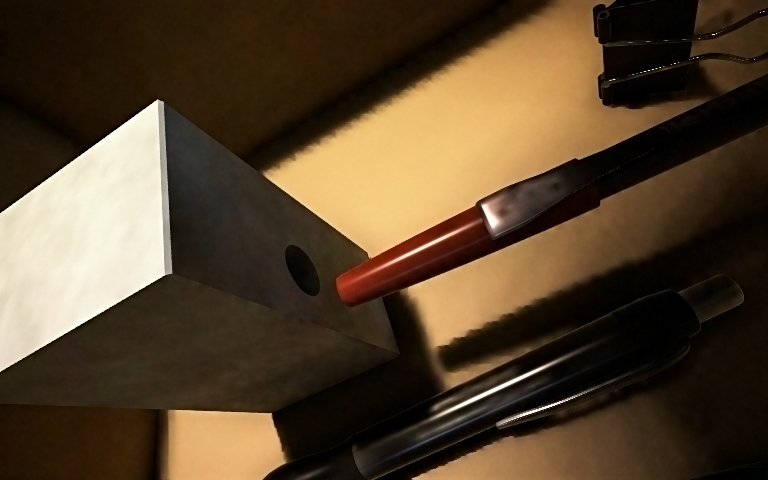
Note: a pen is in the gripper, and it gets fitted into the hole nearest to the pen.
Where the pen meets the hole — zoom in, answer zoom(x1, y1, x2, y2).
zoom(250, 170, 510, 430)
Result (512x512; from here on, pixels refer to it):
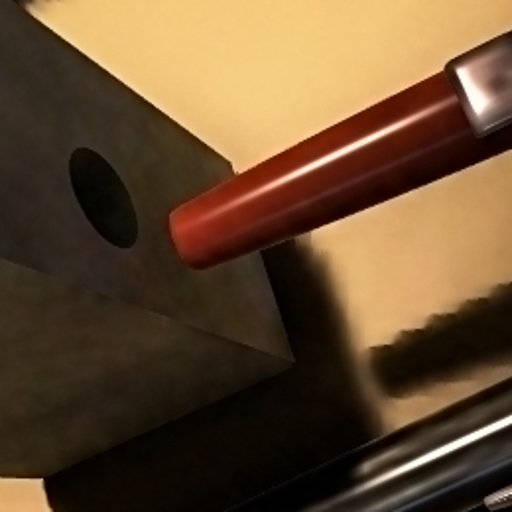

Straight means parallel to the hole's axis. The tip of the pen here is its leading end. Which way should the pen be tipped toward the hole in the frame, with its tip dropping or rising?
dropping

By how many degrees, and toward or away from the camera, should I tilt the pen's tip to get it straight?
2 degrees, away from the camera.

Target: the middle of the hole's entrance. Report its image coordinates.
(104, 197)

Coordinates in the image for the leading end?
(184, 242)

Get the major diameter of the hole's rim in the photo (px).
112 px

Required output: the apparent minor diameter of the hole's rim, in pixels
49 px

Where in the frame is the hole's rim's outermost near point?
(80, 207)

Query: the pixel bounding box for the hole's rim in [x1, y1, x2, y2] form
[69, 147, 137, 248]

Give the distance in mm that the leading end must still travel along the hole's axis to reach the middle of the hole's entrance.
6.0 mm

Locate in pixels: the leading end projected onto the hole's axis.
(148, 174)
